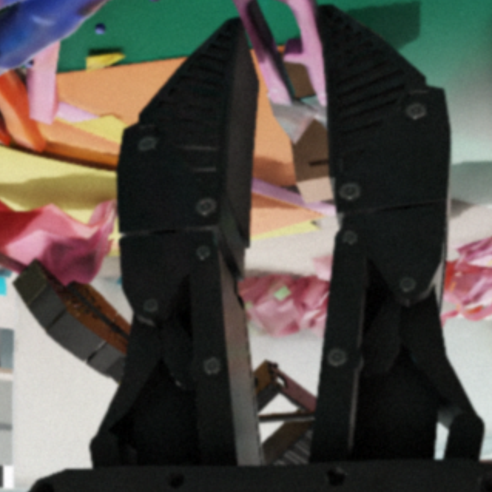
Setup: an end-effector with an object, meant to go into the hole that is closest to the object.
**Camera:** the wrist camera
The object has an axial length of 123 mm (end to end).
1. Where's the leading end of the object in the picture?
(317, 143)

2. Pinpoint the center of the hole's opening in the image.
(339, 160)

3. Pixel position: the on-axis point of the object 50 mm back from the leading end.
(298, 88)

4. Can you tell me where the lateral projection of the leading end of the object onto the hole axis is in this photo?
(333, 138)

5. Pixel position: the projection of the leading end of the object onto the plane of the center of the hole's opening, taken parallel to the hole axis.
(324, 165)

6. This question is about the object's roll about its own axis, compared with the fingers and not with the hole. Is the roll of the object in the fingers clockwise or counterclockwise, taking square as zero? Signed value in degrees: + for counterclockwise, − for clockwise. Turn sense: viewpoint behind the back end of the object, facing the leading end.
-7

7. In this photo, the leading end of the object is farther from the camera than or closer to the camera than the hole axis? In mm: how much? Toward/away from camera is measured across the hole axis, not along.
closer, 0.2 mm

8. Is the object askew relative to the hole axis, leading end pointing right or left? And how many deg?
0°

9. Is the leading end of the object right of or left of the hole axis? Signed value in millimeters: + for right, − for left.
-6.8

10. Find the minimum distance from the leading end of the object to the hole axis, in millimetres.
6.8 mm
